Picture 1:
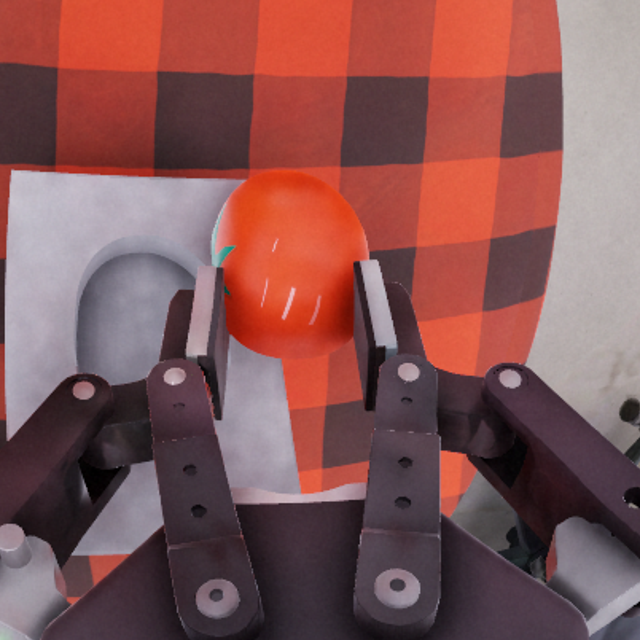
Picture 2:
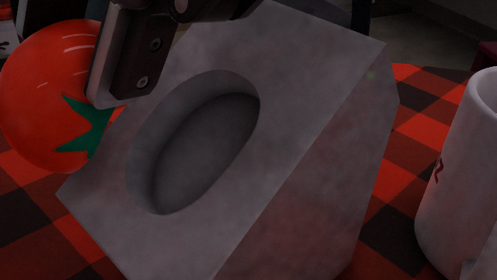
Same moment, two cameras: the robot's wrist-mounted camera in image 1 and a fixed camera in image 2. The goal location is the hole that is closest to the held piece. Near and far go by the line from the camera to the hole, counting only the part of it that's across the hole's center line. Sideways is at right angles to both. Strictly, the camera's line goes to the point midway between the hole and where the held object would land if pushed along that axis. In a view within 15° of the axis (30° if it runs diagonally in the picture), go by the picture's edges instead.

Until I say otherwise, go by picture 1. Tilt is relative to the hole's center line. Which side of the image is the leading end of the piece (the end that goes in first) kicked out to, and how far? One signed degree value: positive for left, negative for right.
-5°

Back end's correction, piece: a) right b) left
a

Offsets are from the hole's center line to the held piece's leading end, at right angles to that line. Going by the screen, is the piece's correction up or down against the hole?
The correction is down on the screen.

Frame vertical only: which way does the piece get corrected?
Toward the bottom

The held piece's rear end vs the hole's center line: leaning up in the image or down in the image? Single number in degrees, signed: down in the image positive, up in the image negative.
-21

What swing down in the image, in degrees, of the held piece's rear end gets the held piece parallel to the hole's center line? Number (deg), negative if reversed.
21

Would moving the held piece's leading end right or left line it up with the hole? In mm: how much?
35.3 mm left
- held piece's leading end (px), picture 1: (287, 272)
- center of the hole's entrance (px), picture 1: (152, 332)
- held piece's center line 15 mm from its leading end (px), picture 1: (296, 238)
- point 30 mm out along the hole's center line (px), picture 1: (160, 309)
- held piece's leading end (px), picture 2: (80, 97)
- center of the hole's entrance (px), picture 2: (187, 137)
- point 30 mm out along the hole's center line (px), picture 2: (139, 97)
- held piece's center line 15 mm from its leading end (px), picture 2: (42, 91)
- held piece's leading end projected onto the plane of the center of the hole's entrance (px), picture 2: (113, 120)
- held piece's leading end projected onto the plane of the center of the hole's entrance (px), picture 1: (272, 290)
